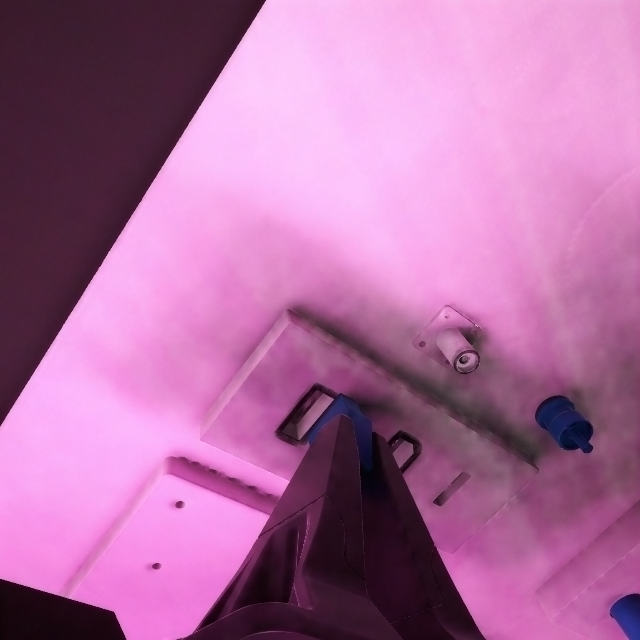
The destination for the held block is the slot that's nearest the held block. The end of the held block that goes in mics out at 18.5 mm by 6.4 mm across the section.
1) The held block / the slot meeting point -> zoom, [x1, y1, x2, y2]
[250, 330, 420, 500]
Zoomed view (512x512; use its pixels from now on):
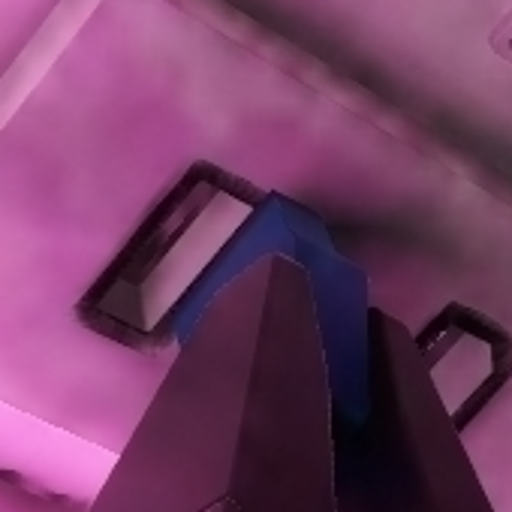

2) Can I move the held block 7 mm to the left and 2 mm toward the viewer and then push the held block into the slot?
Yes. It's already straight, so go ahead.
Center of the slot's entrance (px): (174, 260)
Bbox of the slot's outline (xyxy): [92, 178, 257, 338]
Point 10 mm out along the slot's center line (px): (188, 320)
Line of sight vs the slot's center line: 38°
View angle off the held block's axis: 37°
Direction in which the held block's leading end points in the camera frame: [-0.17, -0.42, 0.89]
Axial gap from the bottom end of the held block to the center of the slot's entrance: 1 mm
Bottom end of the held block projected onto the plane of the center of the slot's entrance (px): (243, 258)
